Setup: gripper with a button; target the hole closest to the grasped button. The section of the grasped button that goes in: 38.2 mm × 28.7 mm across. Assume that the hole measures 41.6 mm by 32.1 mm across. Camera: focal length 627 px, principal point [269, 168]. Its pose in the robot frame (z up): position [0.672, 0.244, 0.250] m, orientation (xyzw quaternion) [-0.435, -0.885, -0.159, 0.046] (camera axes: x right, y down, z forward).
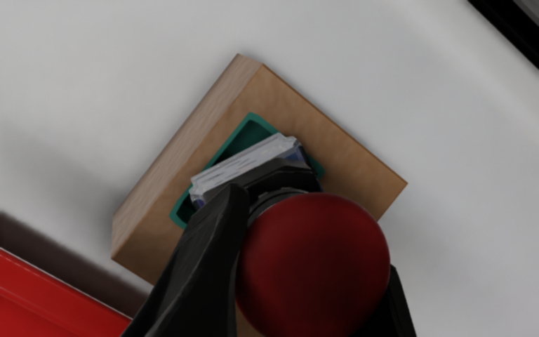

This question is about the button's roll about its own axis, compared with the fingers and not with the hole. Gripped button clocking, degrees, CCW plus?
-31.9°
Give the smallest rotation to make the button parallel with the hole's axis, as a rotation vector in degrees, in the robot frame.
[0, 0, 0]
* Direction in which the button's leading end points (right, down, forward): [-0.22, -0.24, 0.95]
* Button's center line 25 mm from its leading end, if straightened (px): [269, 213]
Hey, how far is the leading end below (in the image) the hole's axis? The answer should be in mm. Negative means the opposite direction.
-1.4
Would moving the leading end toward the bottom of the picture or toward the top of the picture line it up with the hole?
Down
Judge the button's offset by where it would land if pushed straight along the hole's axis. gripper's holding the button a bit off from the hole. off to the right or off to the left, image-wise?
to the right
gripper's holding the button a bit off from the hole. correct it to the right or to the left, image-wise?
to the left
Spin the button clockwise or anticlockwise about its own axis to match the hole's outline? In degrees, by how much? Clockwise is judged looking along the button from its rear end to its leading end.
Anticlockwise, 25.4°
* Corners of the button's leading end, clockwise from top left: [189, 178], [279, 131], [312, 202], [227, 248]
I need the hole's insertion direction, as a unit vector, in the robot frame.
[0.00, 0.00, -1.00]
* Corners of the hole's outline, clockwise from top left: [249, 116], [320, 171], [246, 265], [172, 214]
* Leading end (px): [252, 190]
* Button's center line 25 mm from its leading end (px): [269, 213]
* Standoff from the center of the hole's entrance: 2.5 mm
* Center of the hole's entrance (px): [247, 192]
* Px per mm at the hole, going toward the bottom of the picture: 2.8
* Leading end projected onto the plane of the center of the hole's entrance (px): [251, 188]
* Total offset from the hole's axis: 1.9 mm
